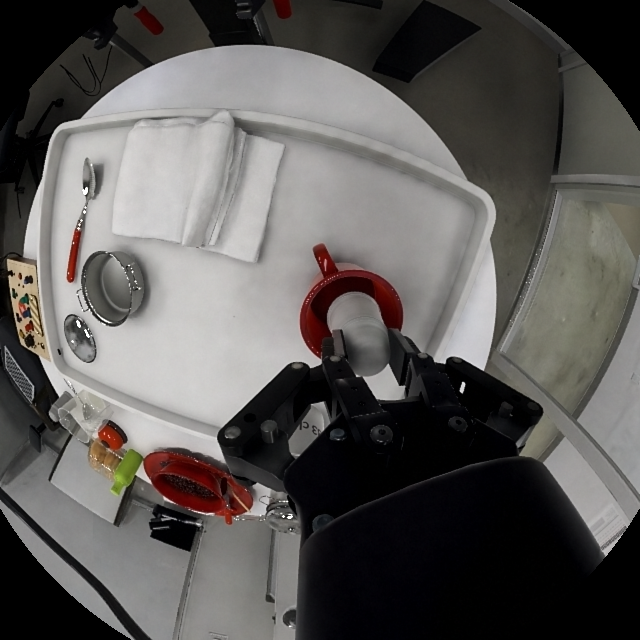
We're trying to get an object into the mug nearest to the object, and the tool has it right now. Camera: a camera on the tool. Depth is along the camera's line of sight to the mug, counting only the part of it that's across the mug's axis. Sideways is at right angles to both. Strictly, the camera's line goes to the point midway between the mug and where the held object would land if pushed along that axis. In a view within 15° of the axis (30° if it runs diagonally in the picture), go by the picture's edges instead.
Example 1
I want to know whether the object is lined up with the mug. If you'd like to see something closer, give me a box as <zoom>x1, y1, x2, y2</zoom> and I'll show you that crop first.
<zoom>260, 200, 460, 400</zoom>
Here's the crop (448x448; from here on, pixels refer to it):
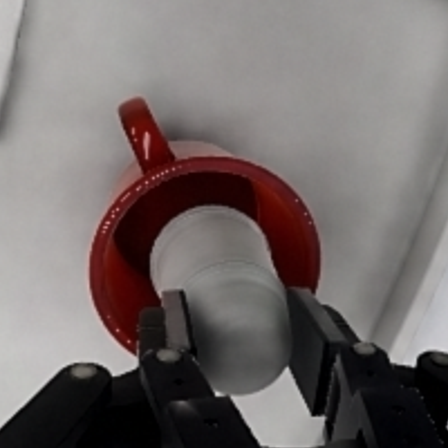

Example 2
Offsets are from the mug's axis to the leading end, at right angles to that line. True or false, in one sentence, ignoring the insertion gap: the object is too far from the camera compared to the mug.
False, it is not too far from the camera.
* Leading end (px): [210, 263]
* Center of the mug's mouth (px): [209, 275]
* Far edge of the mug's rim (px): [242, 359]
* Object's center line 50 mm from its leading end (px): [234, 322]
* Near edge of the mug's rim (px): [169, 177]
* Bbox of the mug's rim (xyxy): [102, 171, 312, 366]
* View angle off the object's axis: 22°
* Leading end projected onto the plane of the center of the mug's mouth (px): [209, 261]
